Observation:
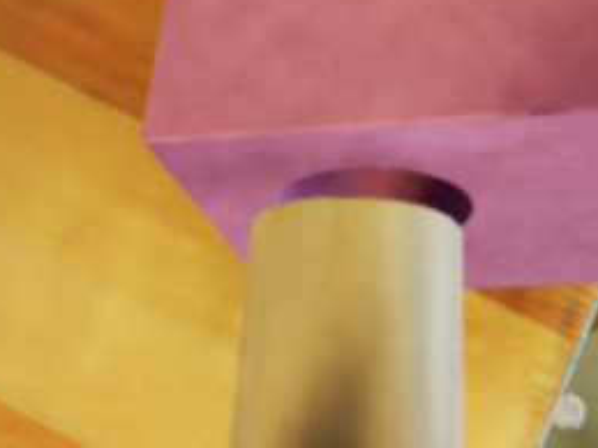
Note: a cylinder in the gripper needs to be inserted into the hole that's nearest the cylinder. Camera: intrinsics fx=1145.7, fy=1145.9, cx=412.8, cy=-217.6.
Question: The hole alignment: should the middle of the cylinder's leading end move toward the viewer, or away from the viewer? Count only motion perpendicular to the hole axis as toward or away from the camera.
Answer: away
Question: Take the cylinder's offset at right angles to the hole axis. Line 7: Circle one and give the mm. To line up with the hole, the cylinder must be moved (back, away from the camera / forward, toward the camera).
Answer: Back, away from the camera, 18 mm
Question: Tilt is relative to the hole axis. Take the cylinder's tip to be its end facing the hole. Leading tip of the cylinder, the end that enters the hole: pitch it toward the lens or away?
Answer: Away
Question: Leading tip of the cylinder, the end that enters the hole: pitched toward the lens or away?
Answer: Toward the lens
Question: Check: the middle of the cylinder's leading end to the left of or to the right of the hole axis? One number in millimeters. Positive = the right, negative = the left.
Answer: -2
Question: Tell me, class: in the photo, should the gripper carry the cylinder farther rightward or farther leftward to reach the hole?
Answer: It should carry it farther rightward.
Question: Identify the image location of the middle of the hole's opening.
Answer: (375, 207)
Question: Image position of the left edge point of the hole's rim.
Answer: (276, 205)
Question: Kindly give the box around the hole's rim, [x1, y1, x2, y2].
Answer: [276, 167, 472, 243]
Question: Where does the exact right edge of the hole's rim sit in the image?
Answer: (472, 210)
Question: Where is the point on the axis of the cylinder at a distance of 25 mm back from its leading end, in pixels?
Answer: (346, 434)
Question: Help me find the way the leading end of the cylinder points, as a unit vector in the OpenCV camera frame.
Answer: [0.02, -0.80, 0.59]
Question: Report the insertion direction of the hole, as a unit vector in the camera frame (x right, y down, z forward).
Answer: [0.01, -0.75, 0.66]
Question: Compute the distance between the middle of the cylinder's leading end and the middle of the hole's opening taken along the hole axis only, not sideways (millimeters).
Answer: 10 mm
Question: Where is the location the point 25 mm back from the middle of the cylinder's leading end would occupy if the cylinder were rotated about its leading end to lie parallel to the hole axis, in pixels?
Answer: (348, 430)
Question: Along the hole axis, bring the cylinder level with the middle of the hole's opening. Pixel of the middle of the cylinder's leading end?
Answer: (360, 158)
